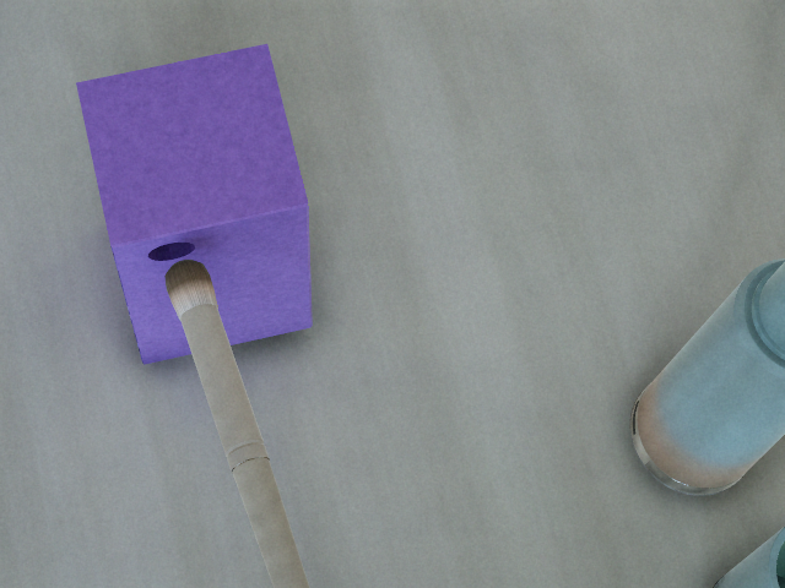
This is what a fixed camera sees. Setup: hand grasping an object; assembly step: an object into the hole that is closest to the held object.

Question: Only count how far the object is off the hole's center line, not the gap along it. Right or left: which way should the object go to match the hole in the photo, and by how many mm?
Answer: Left, 1.7 mm
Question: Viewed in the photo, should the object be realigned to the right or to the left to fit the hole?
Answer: Left
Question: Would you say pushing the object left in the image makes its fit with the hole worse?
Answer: No
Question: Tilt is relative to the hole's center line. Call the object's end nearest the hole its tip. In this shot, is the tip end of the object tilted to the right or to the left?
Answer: It's tilted to the left.
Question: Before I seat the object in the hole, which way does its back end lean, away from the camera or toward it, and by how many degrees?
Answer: Toward the camera, by 3 degrees.
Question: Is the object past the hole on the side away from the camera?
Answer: No
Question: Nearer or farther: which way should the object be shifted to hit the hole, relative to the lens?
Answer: Farther
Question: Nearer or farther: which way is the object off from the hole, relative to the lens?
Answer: Nearer
